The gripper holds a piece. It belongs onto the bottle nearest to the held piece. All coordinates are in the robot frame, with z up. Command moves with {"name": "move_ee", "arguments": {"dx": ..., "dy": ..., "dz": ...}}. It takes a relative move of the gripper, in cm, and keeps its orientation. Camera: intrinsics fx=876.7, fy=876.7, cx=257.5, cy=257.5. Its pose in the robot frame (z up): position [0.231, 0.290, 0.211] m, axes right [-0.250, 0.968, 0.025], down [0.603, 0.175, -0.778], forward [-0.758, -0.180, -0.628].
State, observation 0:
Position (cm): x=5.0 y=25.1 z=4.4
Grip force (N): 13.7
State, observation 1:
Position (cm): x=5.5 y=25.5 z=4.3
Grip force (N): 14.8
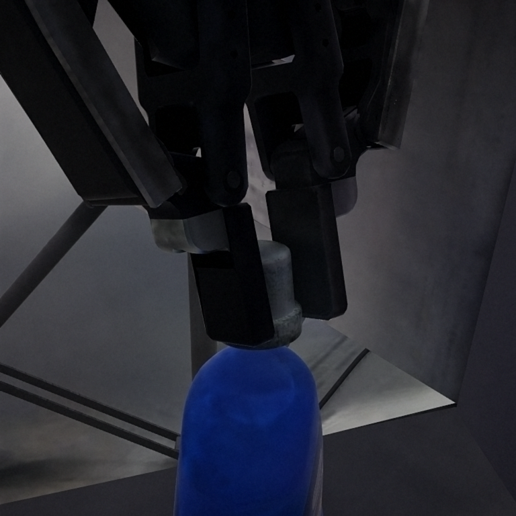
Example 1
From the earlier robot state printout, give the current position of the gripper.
x=5.5 y=25.5 z=4.3
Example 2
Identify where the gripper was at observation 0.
x=5.0 y=25.1 z=4.4
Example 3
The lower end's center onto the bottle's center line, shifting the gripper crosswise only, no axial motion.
{"name": "move_ee", "arguments": {"dx": 0.7, "dy": 0.1, "dz": 0.0}}
